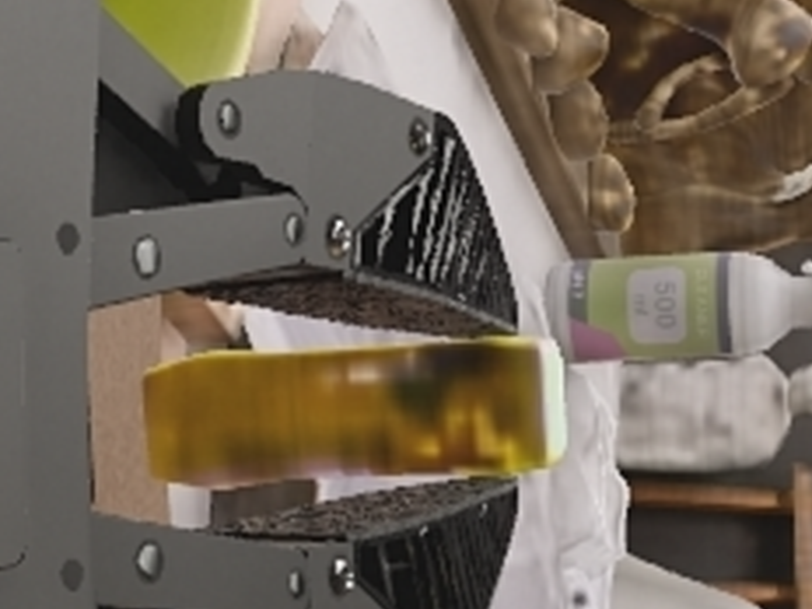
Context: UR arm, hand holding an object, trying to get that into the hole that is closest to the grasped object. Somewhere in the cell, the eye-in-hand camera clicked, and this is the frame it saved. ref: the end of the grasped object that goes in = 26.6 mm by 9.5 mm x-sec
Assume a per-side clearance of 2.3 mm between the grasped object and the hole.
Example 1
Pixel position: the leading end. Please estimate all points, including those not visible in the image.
(155, 424)
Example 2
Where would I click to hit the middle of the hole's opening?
(72, 434)
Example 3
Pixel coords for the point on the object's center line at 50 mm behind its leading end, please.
(347, 412)
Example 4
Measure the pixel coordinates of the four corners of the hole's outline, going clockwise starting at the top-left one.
(49, 359), (88, 360), (96, 506), (58, 513)
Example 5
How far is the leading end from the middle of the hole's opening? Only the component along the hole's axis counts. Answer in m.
0.021 m
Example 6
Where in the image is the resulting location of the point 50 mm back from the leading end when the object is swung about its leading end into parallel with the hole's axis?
(371, 407)
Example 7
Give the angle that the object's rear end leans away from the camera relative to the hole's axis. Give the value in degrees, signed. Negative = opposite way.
-10.9
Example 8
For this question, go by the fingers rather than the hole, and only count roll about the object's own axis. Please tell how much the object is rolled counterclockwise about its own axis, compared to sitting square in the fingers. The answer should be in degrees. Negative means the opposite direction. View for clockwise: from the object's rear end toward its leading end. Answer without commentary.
5.2
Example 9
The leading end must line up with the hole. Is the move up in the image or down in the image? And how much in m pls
down, 0.001 m
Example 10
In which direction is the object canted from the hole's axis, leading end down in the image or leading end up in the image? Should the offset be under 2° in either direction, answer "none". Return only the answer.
none
